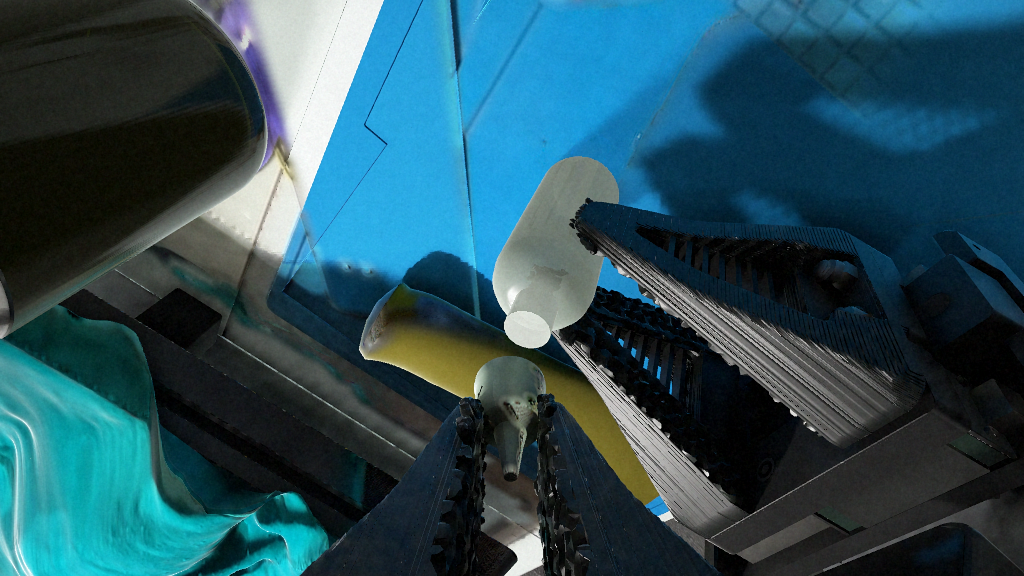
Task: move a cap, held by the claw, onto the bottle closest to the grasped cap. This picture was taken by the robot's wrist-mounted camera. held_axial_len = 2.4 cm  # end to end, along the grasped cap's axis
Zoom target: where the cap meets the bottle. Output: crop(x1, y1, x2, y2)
crop(370, 280, 610, 520)
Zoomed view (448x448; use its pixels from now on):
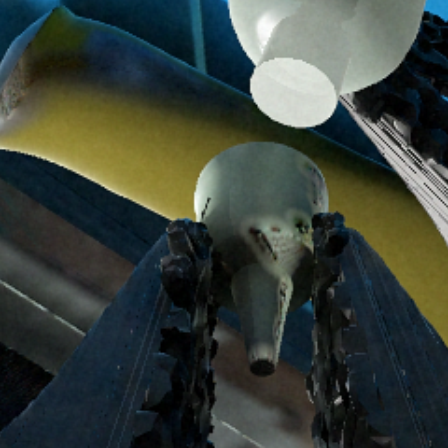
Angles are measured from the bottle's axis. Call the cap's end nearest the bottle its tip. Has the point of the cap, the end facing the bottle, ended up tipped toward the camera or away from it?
Away from it
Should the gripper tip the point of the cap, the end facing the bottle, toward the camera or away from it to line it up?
Toward the camera
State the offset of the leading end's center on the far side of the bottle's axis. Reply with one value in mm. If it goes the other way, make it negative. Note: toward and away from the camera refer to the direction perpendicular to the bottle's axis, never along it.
3
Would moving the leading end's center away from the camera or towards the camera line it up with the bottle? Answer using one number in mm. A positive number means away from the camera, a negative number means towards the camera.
-3
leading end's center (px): (261, 195)
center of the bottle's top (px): (292, 93)
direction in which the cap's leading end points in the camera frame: [0.00, -0.48, 0.88]
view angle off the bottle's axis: 43 deg
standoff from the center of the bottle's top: 14 mm
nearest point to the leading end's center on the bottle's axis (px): (261, 174)
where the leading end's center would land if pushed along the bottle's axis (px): (292, 113)
